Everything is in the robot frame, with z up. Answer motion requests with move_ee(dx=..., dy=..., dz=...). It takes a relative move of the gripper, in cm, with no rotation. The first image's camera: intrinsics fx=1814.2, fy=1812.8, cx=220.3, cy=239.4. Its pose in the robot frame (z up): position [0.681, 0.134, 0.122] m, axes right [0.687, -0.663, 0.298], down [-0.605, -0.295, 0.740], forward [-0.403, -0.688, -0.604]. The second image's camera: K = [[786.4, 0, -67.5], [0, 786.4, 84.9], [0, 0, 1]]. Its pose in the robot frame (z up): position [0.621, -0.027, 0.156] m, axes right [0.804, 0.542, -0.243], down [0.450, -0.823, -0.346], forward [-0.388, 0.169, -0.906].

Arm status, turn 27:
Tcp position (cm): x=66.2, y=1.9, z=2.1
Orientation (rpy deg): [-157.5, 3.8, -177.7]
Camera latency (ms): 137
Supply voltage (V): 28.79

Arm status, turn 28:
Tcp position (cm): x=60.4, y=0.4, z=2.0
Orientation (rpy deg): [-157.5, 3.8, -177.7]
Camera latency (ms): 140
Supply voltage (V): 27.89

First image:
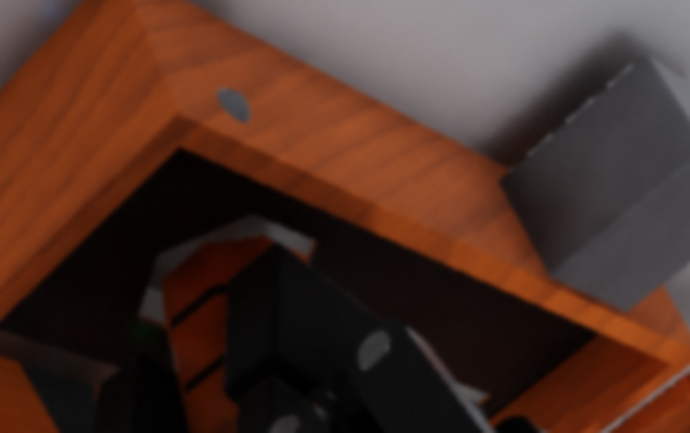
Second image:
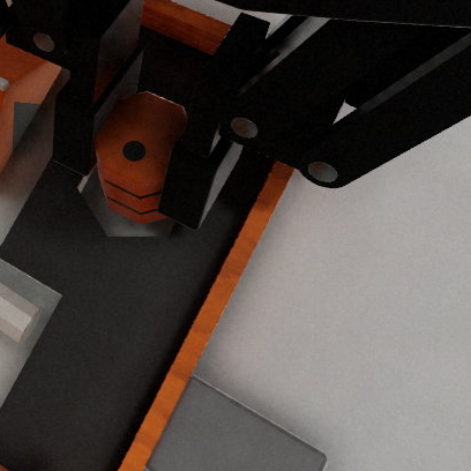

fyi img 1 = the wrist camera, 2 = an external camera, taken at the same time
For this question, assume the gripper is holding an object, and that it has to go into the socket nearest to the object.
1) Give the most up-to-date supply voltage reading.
27.89 V
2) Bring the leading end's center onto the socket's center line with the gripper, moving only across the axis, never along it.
move_ee(dx=-0.1, dy=-0.1, dz=0.0)
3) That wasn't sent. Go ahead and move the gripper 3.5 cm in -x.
move_ee(dx=-3.5, dy=0.0, dz=0.0)
